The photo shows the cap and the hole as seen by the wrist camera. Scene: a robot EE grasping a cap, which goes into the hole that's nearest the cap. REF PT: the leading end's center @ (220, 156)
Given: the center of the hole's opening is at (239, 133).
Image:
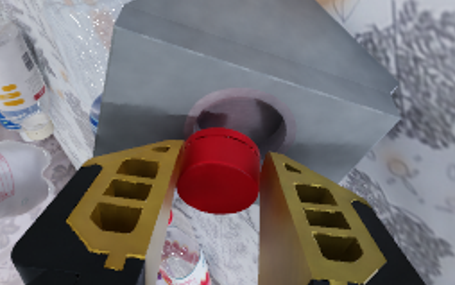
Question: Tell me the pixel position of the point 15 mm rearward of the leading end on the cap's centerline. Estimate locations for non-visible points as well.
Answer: (216, 187)
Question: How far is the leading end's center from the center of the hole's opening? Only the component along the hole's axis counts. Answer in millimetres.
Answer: 5.8 mm
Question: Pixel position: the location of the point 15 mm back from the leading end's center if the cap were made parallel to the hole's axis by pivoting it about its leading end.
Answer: (219, 187)
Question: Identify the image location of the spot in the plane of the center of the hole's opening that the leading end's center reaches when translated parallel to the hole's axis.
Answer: (221, 144)
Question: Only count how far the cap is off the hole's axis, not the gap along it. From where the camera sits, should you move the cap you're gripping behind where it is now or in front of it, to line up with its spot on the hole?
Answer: In front
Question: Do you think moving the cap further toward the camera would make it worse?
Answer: No
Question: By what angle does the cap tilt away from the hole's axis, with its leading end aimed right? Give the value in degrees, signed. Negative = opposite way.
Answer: 3
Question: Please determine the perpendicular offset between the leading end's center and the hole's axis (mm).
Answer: 9.3 mm
